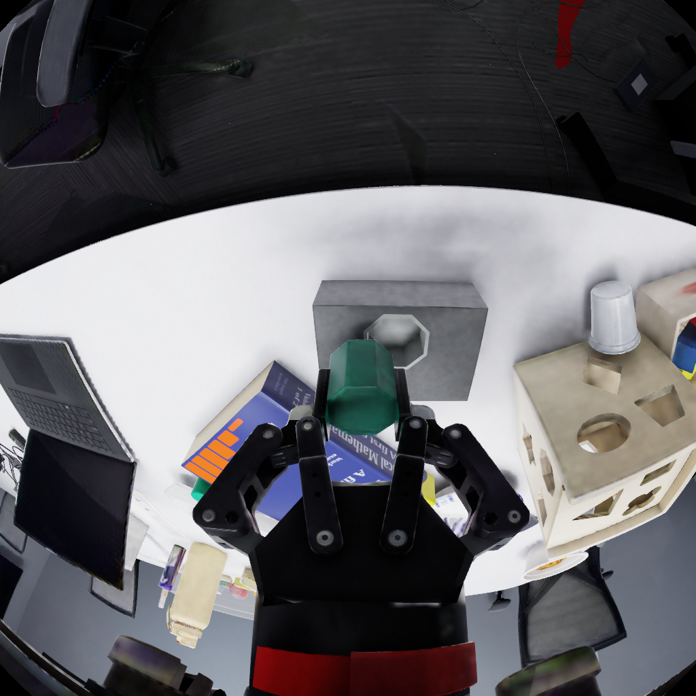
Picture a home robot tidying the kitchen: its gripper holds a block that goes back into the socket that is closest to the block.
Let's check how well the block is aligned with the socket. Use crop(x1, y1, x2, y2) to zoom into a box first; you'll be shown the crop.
crop(270, 270, 460, 460)
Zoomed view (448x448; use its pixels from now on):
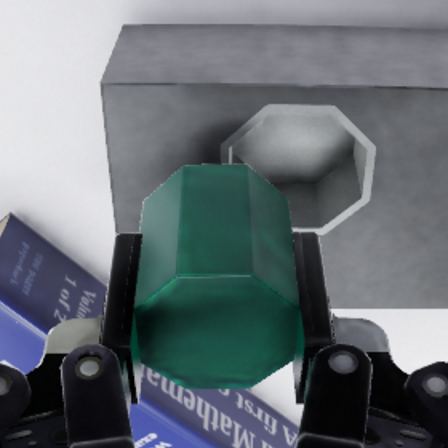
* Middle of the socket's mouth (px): (297, 173)
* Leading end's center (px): (216, 222)
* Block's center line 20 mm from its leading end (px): (217, 275)
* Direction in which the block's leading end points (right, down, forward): [0.02, -0.59, 0.80]
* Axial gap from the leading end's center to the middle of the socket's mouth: 23.0 mm
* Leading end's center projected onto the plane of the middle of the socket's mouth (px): (219, 173)

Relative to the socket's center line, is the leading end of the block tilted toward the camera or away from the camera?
Toward

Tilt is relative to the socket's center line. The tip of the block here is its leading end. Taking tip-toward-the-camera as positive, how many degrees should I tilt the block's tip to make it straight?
-2 degrees

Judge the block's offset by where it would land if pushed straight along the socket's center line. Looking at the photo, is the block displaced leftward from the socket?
Yes

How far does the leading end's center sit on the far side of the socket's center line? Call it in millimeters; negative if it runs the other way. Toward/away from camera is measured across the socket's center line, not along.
0.2

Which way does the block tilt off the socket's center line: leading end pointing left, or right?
Left

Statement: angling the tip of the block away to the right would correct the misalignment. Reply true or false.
true
